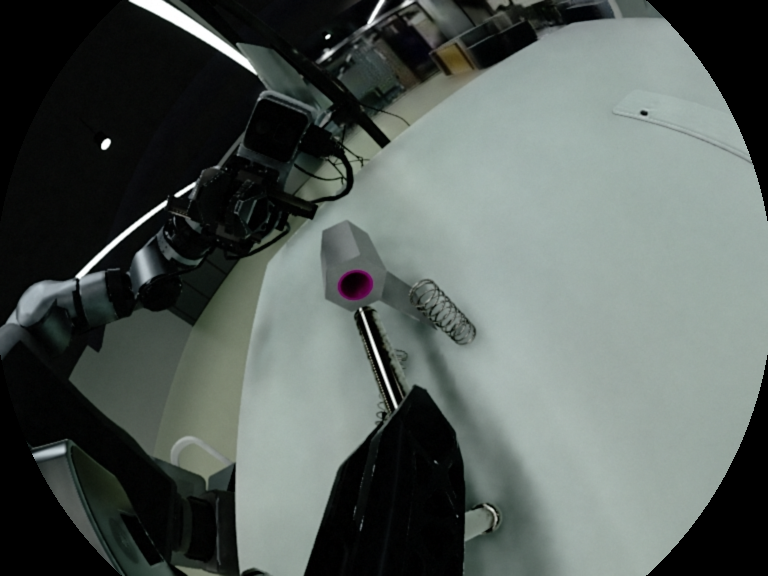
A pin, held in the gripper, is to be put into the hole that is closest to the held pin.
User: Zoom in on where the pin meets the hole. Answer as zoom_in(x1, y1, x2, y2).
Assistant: zoom_in(270, 220, 450, 400)
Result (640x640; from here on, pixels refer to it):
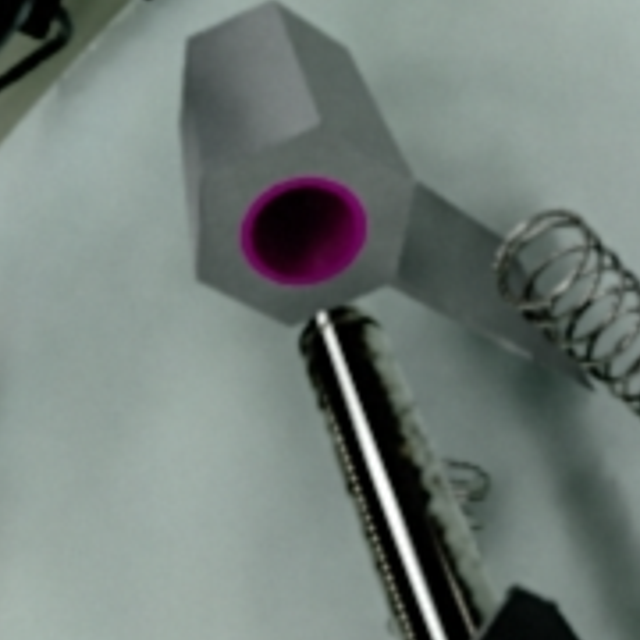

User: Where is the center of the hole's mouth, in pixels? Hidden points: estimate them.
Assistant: (304, 233)

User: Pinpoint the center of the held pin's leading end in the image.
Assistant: (338, 334)

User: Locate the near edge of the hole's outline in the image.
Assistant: (291, 188)

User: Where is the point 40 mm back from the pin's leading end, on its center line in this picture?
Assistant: (431, 577)

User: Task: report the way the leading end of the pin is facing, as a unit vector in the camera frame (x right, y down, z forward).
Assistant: [-0.31, -0.63, 0.71]

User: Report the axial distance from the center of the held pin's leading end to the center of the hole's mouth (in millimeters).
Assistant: 14.8 mm

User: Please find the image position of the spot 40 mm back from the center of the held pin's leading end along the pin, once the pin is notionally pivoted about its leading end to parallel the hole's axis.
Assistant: (408, 560)

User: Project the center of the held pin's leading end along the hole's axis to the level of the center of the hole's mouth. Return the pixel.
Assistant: (320, 274)

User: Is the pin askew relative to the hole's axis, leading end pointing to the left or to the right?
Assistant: left

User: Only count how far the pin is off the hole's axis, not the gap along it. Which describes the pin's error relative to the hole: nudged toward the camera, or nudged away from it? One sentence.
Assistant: It's nudged away from the camera.

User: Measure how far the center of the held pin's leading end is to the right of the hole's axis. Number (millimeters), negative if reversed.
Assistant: 0.5

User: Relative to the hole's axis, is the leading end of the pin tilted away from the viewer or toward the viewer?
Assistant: toward

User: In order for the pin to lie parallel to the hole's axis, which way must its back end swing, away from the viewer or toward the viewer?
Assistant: toward

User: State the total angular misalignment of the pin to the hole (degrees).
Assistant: 8°
